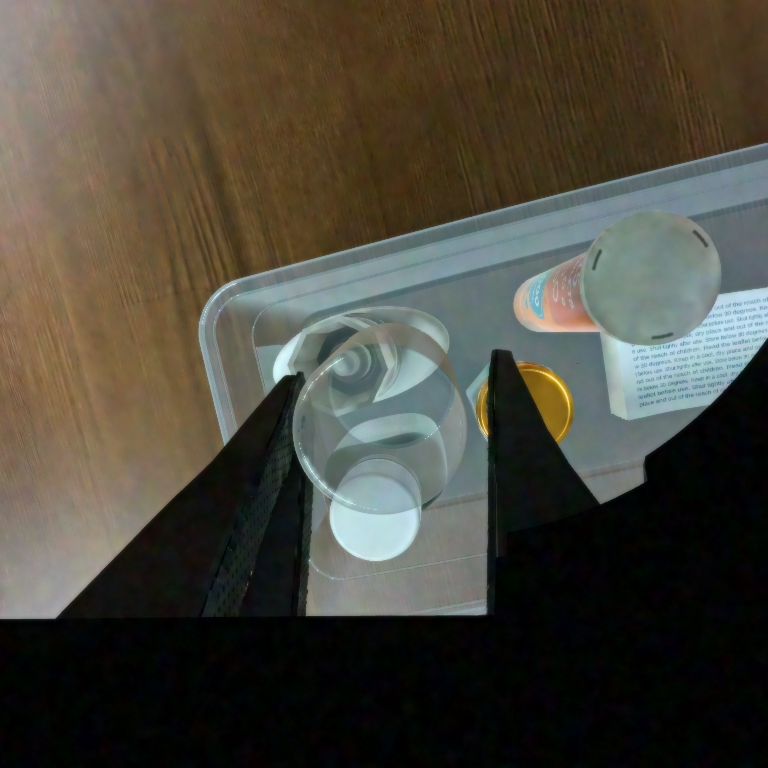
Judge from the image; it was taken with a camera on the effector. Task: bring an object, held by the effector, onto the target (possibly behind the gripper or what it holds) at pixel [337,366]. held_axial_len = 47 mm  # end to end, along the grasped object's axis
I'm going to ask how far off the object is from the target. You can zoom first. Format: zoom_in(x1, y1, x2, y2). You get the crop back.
zoom_in(220, 210, 570, 560)
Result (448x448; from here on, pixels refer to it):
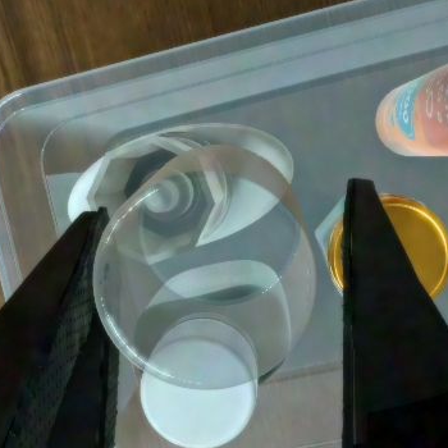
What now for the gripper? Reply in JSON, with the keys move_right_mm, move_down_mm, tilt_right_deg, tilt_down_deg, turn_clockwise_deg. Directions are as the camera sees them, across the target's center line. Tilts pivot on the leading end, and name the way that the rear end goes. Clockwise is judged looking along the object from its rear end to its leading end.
{"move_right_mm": -14.1, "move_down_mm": -4.6, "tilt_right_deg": -1, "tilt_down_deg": -4, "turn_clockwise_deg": 0}
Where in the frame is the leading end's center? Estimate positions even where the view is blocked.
[219, 226]
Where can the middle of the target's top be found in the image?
[150, 200]
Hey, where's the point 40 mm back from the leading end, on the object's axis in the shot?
[206, 274]
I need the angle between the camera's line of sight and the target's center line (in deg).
9°
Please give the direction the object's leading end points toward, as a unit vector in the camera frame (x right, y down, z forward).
[0.06, -0.16, 0.99]
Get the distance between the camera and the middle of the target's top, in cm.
14.6 cm
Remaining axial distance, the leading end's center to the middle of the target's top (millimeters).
Hard to tell when looking along the axis: probably 1 to 17 mm. A side view would settle it.
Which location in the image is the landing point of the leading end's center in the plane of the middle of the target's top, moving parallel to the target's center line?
[220, 224]
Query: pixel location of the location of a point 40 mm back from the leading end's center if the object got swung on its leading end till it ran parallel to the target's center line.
[203, 254]
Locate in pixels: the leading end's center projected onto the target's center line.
[146, 202]
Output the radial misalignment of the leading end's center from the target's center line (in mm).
14.8 mm
